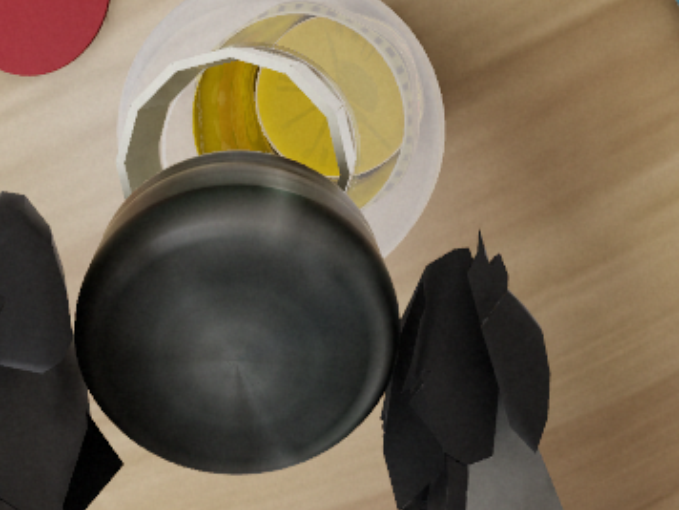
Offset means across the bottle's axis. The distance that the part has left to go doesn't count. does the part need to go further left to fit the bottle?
yes

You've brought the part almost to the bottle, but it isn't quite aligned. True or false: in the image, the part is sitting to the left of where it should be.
False

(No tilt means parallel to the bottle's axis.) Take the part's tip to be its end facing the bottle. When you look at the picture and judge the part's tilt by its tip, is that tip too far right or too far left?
The tip is too far left.

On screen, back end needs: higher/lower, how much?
Higher, 8°

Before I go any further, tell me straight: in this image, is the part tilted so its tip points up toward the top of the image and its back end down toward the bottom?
Yes

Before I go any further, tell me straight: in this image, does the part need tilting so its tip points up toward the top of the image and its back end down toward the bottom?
No

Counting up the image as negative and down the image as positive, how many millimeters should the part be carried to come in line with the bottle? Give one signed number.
-16.4 mm

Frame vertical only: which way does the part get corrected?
Toward the top

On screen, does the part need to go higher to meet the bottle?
Yes
